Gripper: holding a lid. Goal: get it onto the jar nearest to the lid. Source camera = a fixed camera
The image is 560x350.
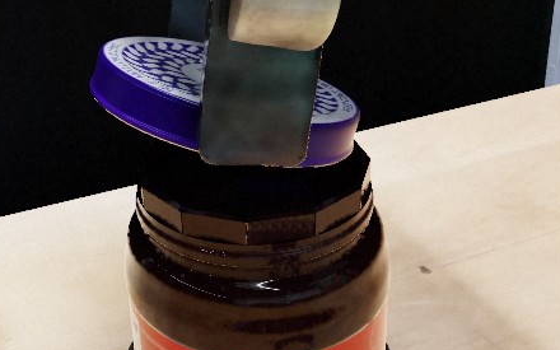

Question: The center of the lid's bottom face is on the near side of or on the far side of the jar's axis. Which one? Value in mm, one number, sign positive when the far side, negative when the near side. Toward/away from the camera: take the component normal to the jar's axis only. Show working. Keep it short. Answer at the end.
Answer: Bottom at (220, 111), jar at (250, 159)
Gap along the axis ≈ 14.2 mm
Pushed straight on, it lands at (223, 161)
Its miss has a component of 1.8 px to the near side
Scale that way ≈ 1.81 px/mm
Offset = 1.8 / 1.81 = 1.0 mm
Answer: -1.0
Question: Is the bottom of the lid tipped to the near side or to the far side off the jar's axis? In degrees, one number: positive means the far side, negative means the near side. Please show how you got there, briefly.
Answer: Bottom at (220, 111)
10 mm back along its center line: (230, 72)
If it were straight, that would be at (218, 73)
The difference has a component of 1.6 px to the far side
At about 1.44 px/mm, that's 1.6 / 1.44 = 1.1 mm
Its top leans asin(1.1 / 10) = 6° that way, so its bottom points to the near side
Answer: -6
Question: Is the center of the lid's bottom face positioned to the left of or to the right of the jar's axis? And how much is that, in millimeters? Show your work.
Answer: Bottom at (220, 111), jar at (250, 159)
Gap along the axis ≈ 14.2 mm
Pushed straight on, it lands at (223, 161)
Its miss has a component of 27.7 px left
Scale that way ≈ 3.92 px/mm
Offset = 27.7 / 3.92 = 7.1 mm
Answer: Left, 7.1 mm
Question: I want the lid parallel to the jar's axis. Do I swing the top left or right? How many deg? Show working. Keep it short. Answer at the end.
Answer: Bottom at (220, 111)
10 mm back along its center line: (230, 72)
If it were straight, that would be at (218, 73)
The difference has a component of 11.7 px right
At about 4.14 px/mm, that's 11.7 / 4.14 = 2.8 mm
Its top leans asin(2.8 / 10) = 16° that way, so its bottom points left
Answer: Left, 16°
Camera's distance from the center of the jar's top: 18.0 cm
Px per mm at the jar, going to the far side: 1.8
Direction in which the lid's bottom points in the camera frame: [-0.21, 0.93, 0.31]
